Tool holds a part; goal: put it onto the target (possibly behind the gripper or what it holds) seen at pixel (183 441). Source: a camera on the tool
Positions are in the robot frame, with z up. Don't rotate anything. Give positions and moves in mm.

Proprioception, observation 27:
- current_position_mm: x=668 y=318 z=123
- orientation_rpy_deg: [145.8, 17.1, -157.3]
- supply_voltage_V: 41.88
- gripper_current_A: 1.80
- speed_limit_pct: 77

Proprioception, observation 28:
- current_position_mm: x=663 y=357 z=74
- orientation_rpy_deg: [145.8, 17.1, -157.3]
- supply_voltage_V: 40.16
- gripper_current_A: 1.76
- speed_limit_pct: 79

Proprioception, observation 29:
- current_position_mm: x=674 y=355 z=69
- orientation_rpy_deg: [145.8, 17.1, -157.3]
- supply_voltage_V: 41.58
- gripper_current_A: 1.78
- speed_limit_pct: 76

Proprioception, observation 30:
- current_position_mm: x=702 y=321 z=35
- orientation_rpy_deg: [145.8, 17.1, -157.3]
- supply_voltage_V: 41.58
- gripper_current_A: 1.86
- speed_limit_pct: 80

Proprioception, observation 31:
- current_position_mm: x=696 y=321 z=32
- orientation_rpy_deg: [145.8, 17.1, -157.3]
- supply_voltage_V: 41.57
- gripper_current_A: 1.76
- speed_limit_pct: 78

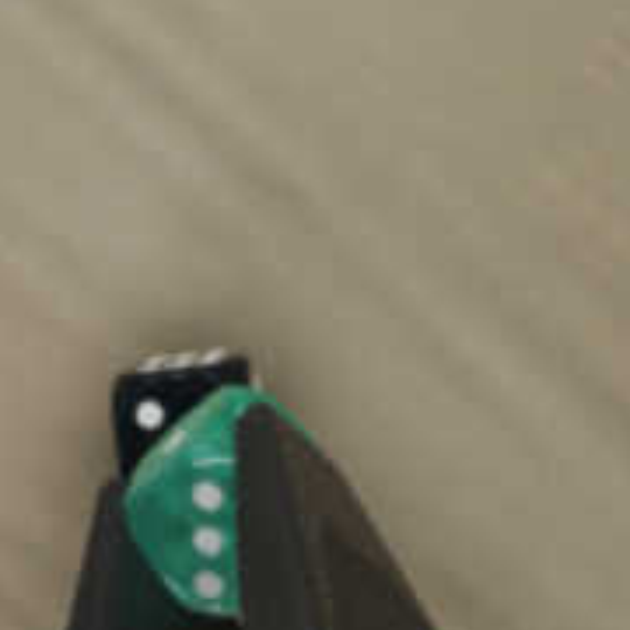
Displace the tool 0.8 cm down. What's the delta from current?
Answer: x=0 y=0 z=-8
